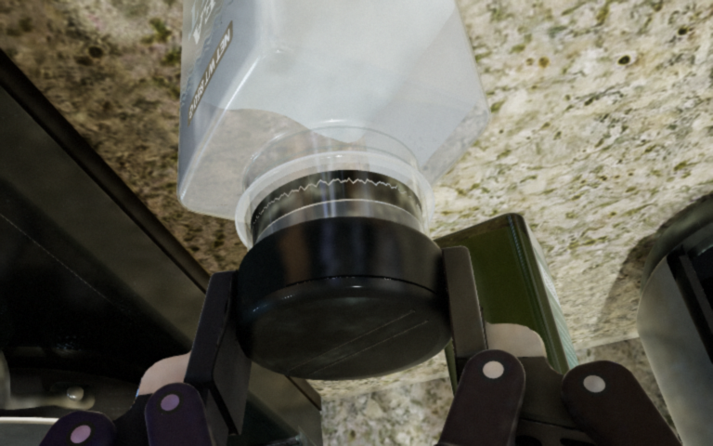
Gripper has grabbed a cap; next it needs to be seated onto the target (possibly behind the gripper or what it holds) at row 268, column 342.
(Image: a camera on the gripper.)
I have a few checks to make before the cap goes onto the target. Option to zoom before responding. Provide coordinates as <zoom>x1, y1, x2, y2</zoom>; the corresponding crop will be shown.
<zoom>150, 100, 480, 430</zoom>
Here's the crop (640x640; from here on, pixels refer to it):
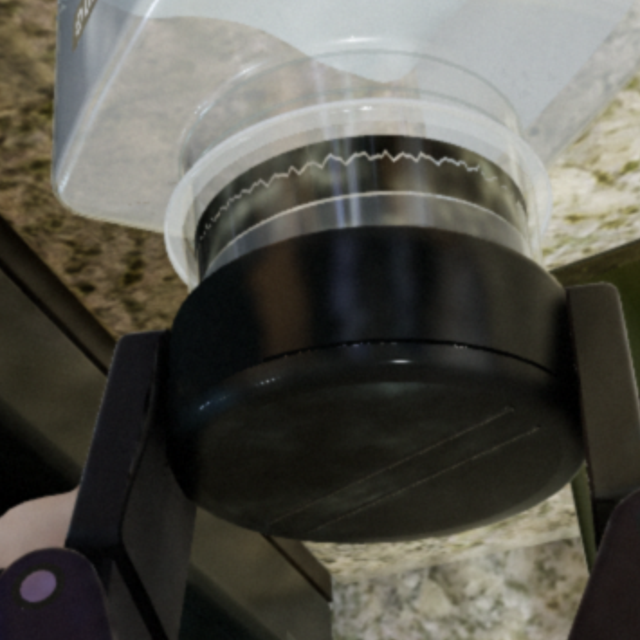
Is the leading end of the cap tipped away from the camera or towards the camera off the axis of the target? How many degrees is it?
0.0°
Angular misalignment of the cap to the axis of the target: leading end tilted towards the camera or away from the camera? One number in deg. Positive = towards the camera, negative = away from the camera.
0.0
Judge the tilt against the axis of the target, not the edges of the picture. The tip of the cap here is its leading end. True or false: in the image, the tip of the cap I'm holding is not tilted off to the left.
True
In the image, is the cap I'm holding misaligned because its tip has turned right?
Yes
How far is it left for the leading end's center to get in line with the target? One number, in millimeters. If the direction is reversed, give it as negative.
0.0
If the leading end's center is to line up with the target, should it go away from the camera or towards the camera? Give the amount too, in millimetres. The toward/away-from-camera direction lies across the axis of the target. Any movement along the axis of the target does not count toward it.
towards, 0.2 mm
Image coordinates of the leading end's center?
(373, 337)
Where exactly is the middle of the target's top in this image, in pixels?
(372, 325)
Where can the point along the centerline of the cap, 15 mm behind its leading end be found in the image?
(378, 436)
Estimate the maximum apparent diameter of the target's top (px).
359 px
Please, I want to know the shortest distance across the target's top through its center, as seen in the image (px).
182 px
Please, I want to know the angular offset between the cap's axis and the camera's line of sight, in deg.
60.0°
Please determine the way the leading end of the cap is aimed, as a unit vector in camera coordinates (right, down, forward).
[-0.06, -0.83, 0.56]
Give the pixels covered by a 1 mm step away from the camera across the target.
3.7
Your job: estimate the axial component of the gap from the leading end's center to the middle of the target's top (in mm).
1.8 mm
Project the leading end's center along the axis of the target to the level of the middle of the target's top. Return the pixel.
(372, 325)
